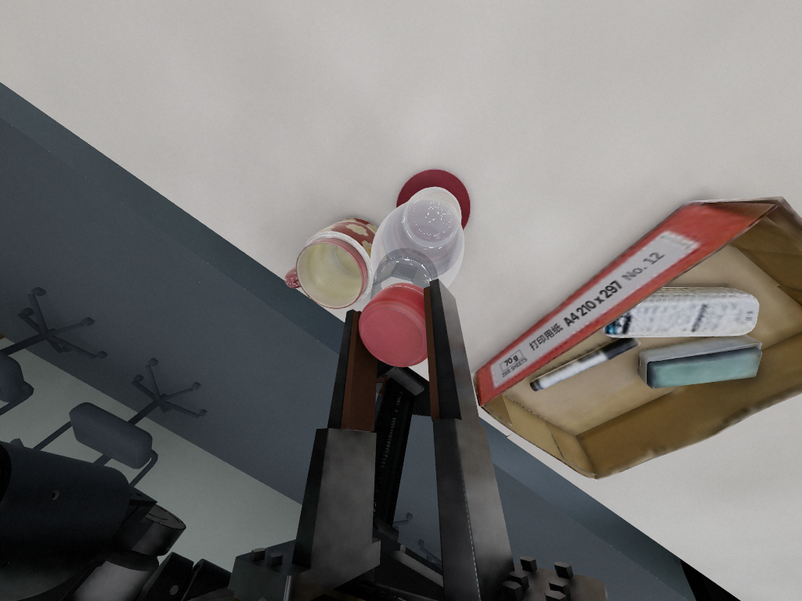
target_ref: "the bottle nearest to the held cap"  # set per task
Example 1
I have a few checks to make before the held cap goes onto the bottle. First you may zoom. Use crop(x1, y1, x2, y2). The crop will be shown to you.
crop(330, 250, 470, 390)
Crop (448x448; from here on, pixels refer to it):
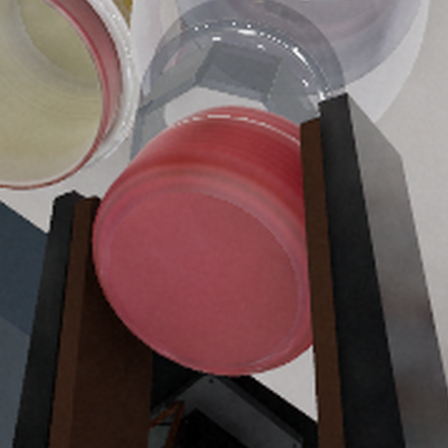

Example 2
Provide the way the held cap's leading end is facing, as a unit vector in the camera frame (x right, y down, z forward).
[0.31, -0.41, 0.85]

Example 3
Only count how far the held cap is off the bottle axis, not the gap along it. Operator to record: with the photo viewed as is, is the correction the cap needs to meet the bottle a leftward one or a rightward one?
Leftward

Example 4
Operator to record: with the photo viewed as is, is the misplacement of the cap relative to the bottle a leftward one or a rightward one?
Rightward

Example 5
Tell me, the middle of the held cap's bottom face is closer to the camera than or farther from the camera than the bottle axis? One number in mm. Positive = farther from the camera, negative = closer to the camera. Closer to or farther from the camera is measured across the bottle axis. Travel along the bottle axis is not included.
+2.1

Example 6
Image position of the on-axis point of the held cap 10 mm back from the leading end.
(222, 247)

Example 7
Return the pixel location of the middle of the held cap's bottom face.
(245, 211)

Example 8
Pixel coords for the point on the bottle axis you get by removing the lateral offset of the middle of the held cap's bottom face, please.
(207, 183)

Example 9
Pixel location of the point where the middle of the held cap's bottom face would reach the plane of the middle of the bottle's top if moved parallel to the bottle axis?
(252, 191)

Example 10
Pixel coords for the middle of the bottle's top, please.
(215, 163)

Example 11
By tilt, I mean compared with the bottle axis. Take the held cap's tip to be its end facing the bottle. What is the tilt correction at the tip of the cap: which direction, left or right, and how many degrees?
Left, 7.9°
